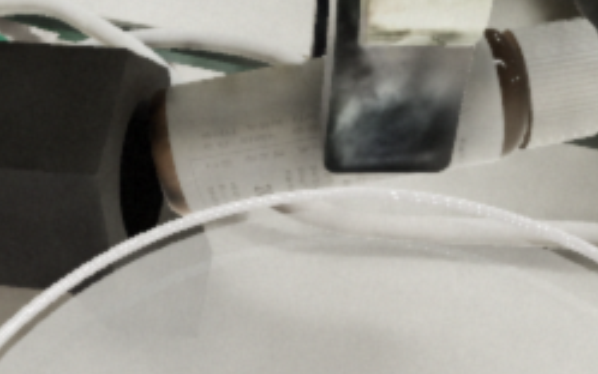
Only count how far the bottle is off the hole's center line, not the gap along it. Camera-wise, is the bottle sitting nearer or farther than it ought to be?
nearer
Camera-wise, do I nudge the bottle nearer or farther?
farther
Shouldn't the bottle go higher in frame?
No
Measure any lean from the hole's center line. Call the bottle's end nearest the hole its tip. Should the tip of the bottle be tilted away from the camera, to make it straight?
Yes
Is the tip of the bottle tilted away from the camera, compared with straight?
No
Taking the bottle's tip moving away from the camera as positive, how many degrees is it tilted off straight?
-4°
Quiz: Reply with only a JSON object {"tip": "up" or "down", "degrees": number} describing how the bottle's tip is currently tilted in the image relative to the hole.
{"tip": "down", "degrees": 14}
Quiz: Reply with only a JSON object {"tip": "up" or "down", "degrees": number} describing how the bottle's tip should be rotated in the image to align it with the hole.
{"tip": "up", "degrees": 14}
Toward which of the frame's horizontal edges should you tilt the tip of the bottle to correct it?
Toward the top edge
